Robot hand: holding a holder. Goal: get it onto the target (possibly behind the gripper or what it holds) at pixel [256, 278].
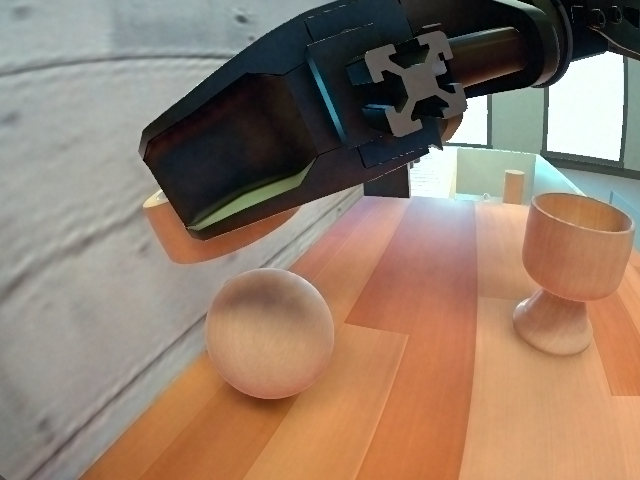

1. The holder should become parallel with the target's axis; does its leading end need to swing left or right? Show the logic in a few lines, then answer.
Leading end at [234, 221]
10 mm back along its center line: [220, 188]
If it were straight, that would be at [228, 186]
The difference has a component of 8.6 px left
At about 3.74 px/mm, that's 8.6 / 3.74 = 2.3 mm
Its top leans asin(2.3 / 10) = 13° that way, so its leading end points right
Answer: Left

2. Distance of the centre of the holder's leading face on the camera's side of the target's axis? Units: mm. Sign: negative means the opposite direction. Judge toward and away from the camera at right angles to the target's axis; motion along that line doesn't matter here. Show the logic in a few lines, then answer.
Leading end at [234, 221], target at [256, 278]
Gap along the axis ≈ 16.1 mm
Pushed straight on, it lands at [245, 272]
Its miss has a component of 7.7 px away from the camera
Scale that way ≈ 1.66 px/mm
Offset = 7.7 / 1.66 = 4.6 mm
Answer: -4.6

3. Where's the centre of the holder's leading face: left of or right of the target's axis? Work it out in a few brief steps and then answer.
Leading end at [234, 221], target at [256, 278]
Gap along the axis ≈ 16.1 mm
Pushed straight on, it lands at [245, 272]
Its miss has a component of 10.4 px left
Scale that way ≈ 3.45 px/mm
Offset = 10.4 / 3.45 = 3.0 mm
Answer: Left
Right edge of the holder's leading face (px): [302, 192]
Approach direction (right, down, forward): [0.08, 0.91, 0.41]
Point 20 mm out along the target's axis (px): [244, 211]
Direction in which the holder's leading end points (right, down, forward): [0.31, 0.85, 0.43]
